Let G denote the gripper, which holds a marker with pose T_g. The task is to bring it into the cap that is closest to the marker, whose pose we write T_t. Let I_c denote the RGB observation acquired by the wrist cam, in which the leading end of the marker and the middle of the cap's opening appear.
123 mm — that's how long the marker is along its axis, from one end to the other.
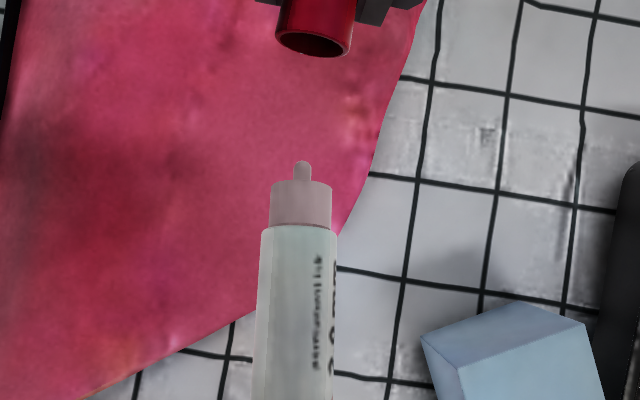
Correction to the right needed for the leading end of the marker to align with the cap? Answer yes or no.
no
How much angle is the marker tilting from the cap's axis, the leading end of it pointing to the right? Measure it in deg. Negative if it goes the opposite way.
-7
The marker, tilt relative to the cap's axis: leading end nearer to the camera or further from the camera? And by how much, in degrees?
further, 15 degrees
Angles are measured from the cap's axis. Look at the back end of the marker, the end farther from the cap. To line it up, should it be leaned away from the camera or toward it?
Away
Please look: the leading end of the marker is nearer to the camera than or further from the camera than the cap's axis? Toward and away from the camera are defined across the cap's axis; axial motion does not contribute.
nearer
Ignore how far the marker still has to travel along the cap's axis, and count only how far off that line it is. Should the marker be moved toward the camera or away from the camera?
away from the camera
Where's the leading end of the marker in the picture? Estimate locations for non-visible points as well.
(302, 161)
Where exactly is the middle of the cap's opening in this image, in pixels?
(311, 45)
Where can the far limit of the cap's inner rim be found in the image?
(310, 55)
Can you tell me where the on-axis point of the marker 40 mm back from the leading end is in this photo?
(293, 363)
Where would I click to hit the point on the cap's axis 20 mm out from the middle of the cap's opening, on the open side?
(294, 136)
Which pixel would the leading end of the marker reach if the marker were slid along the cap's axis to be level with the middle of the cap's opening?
(325, 43)
